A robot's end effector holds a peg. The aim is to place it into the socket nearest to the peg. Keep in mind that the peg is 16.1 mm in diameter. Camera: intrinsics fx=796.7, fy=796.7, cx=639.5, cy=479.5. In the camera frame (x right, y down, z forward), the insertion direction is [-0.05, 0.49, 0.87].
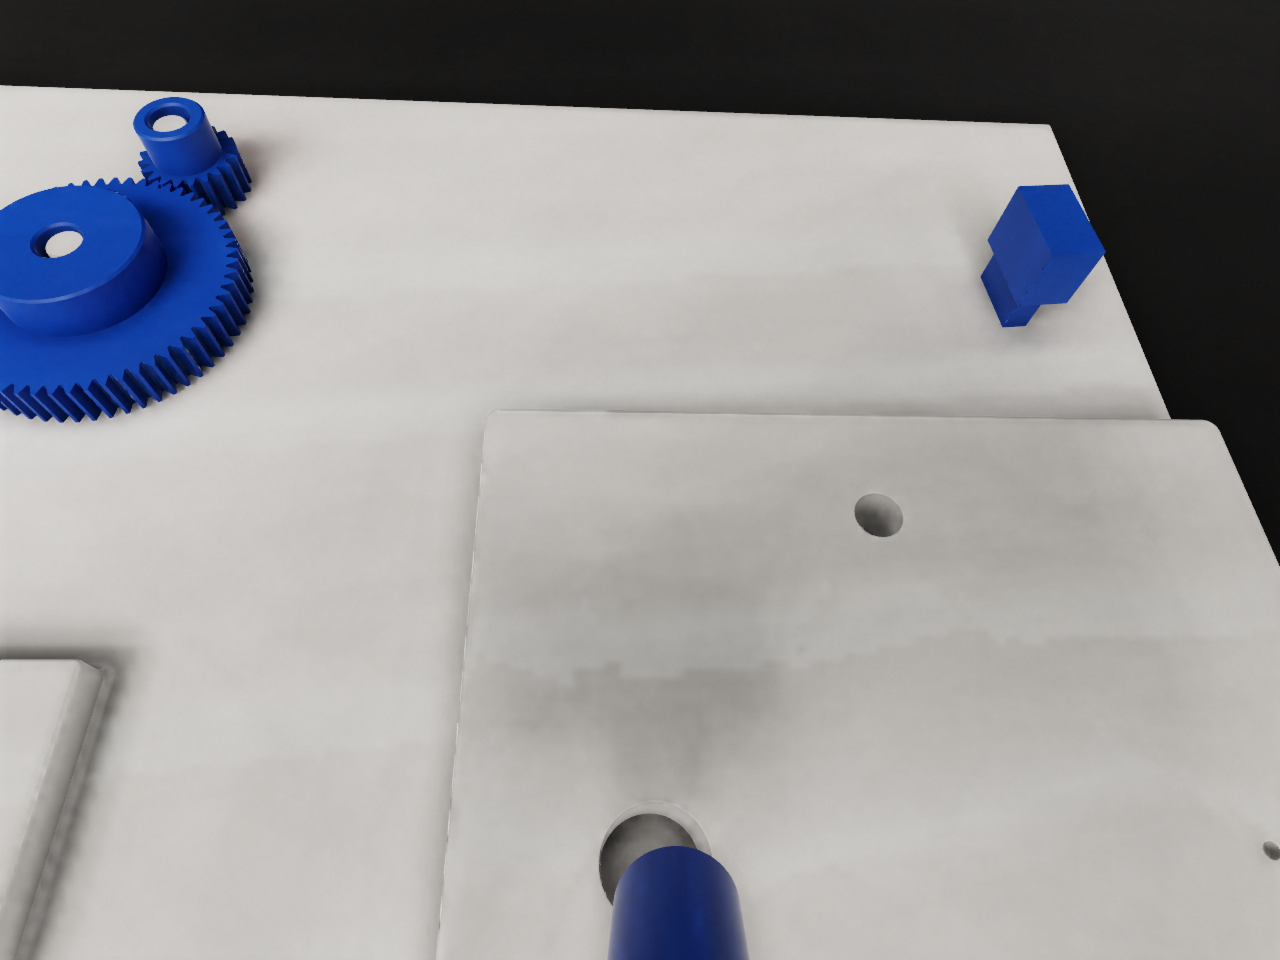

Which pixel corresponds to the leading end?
(676, 906)
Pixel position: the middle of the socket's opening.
(655, 862)
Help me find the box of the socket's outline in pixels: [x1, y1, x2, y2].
[600, 803, 711, 927]
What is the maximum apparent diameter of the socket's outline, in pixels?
125
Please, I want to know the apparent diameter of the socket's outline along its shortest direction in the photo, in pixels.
110
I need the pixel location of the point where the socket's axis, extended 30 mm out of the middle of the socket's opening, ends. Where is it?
(674, 844)
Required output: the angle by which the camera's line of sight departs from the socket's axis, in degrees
6
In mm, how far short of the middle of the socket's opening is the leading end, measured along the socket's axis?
Unclear when looking along the axis: about 10 to 24 mm. A look from the side would settle it.
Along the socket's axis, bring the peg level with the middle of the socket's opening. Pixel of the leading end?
(665, 908)
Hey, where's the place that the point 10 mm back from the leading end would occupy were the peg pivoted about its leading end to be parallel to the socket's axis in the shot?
(684, 904)
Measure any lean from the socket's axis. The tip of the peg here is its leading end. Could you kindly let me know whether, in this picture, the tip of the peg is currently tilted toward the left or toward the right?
The tip is tilted toward the right.
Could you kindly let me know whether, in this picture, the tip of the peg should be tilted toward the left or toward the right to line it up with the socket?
The tip should be tilted toward the left.
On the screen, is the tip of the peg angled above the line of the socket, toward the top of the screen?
Yes
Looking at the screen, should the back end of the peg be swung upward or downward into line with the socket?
upward
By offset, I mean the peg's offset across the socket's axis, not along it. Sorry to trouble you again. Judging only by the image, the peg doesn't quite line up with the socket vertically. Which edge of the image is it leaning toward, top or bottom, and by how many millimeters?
Bottom, 6.0 mm
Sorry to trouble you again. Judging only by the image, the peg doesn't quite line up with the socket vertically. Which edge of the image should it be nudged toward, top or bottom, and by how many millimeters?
Top, 6.0 mm
